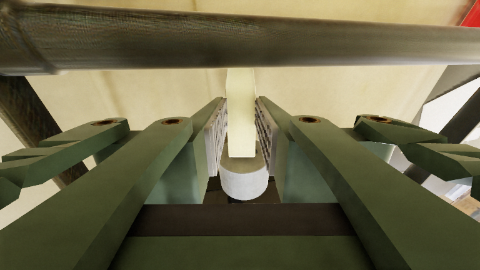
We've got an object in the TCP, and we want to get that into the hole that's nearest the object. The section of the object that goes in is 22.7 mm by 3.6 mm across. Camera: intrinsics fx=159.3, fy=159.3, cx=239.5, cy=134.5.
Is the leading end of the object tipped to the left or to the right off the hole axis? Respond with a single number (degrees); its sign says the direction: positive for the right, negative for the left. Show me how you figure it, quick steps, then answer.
Leading end at (241, 156)
50 mm back along its center line: (240, 96)
If it were straight, that would be at (239, 101)
The difference has a component of 1.1 px to the right
At about 1.39 px/mm, that's 1.1 / 1.39 = 0.8 mm
Its rear end leans asin(0.8 / 50) = 1° that way, so its leading end points to the left
=> -1

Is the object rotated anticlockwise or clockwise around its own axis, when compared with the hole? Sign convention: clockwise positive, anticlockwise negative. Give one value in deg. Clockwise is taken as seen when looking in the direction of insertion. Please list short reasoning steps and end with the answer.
Across its leading end, its midline runs from (228, 156) to (254, 156)
Matched to the hole, that would run from (228, 158) to (254, 155)
So it's rolled about 14° clockwise
=> 14

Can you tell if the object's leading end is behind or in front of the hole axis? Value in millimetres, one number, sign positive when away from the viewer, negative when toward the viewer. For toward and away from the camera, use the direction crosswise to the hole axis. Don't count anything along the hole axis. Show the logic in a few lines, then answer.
Leading end at (241, 156), hole at (243, 153)
Gap along the axis ≈ 3.3 mm
Pushed straight in, it lands at (241, 159)
Its miss has a component of 6.2 px toward the viewer
Scale that way ≈ 0.75 px/mm
Offset = 6.2 / 0.75 = 8.3 mm
=> -8.3

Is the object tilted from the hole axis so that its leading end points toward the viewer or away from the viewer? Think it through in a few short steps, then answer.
If it were straight, the object would be seen about 48° from end-on
It's seen about 63° from end-on
Its rear end leans 63 - 48 = 15° away from the viewer, so its leading end points toward the viewer
=> toward

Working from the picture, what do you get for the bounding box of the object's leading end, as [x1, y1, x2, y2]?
[228, 155, 255, 157]

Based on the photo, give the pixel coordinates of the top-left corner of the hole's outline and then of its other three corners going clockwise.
(228, 153), (256, 148), (258, 153), (230, 158)

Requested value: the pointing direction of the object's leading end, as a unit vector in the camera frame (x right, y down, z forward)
[0.02, 0.95, 0.32]

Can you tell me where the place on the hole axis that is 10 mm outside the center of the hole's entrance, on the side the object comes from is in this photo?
(243, 144)

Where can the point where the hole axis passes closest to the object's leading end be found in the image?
(243, 150)
